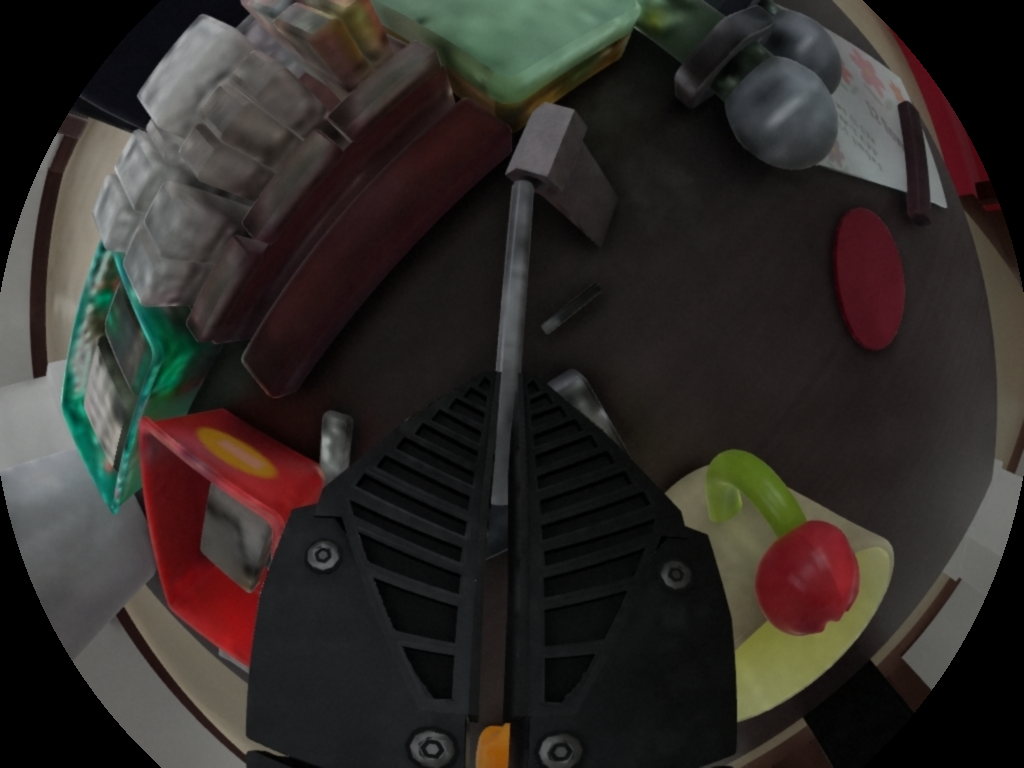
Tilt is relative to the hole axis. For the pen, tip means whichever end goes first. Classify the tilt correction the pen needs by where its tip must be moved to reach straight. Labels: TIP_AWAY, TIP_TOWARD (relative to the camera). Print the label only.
TIP_TOWARD
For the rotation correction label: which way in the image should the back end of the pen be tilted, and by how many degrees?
Left, 14°
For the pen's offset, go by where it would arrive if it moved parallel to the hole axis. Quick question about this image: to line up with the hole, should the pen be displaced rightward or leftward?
It should be displaced rightward.
